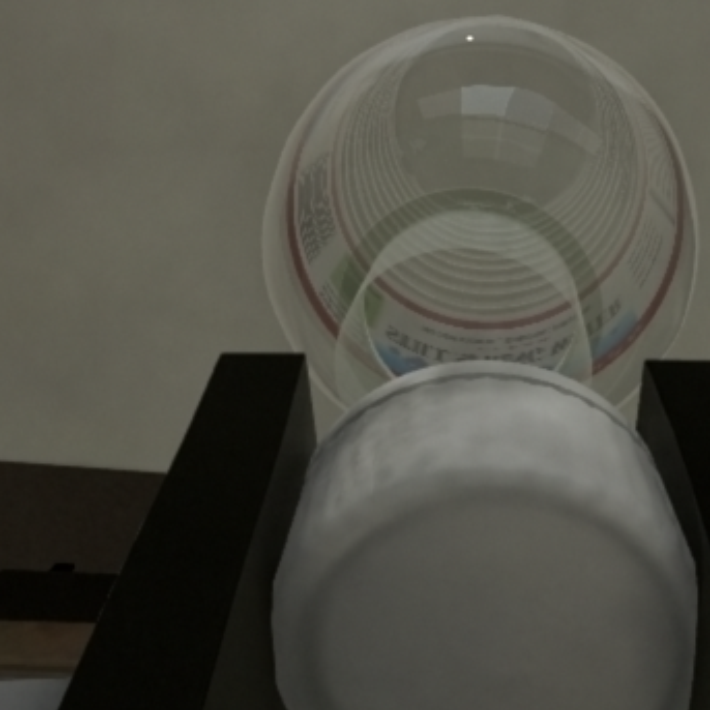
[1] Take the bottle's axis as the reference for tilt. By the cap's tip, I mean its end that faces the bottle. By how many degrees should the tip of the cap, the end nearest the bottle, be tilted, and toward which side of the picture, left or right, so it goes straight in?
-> 3° to the right
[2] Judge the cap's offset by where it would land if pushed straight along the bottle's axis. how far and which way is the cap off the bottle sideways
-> 2.7 mm right
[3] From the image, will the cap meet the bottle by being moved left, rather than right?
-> Yes
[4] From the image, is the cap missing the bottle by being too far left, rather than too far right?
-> No
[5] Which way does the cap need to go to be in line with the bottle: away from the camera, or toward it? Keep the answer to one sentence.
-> It needs to go toward the camera.
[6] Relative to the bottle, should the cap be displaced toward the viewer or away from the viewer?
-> Toward the viewer
